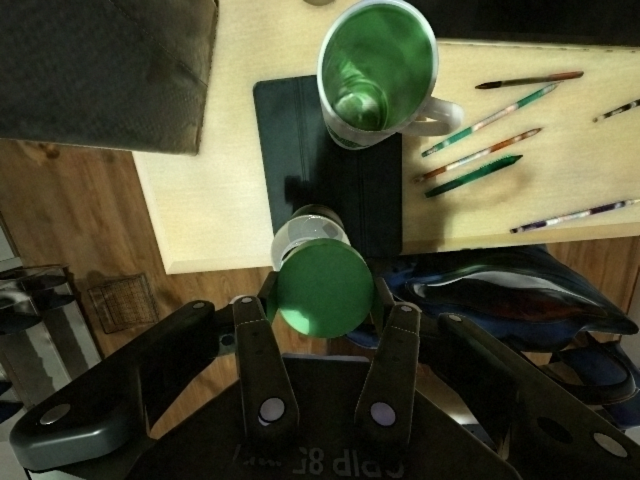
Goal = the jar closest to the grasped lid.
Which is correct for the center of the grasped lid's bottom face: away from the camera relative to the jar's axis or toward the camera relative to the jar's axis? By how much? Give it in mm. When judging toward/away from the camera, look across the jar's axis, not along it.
Toward, 10 mm
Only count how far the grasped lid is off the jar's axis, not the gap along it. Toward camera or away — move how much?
10 mm away from the camera.
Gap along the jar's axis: 37 mm
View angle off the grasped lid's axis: 20°
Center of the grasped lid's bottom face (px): [324, 282]
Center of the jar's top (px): [308, 272]
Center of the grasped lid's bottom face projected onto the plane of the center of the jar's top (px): [324, 262]
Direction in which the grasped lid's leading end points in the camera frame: [0.01, -0.16, 0.99]
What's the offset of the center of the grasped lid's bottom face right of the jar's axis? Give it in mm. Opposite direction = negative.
13
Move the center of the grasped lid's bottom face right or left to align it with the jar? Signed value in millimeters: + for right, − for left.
-13
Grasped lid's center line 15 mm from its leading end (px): [324, 291]
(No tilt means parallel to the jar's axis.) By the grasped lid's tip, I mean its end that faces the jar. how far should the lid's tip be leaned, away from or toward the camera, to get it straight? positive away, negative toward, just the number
-5°
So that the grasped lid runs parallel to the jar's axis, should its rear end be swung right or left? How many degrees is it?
0°
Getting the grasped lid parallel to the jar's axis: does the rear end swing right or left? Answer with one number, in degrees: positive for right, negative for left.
0
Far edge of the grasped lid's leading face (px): [319, 324]
